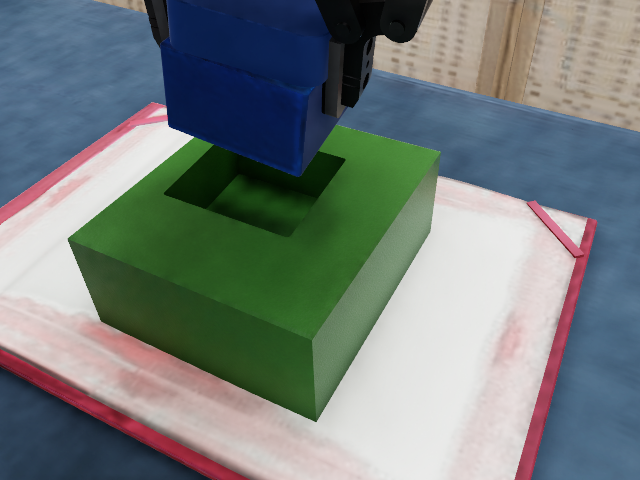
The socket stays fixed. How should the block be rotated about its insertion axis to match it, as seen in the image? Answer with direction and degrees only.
clockwise 3 degrees
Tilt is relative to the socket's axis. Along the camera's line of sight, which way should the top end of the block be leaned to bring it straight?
Away from the camera
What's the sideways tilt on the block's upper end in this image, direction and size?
Right, 6°
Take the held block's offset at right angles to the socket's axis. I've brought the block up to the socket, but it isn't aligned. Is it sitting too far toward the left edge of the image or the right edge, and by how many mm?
The right edge, 5.0 mm
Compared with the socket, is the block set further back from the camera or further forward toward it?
Further back
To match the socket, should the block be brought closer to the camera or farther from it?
Closer
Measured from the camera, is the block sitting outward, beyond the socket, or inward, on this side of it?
Outward
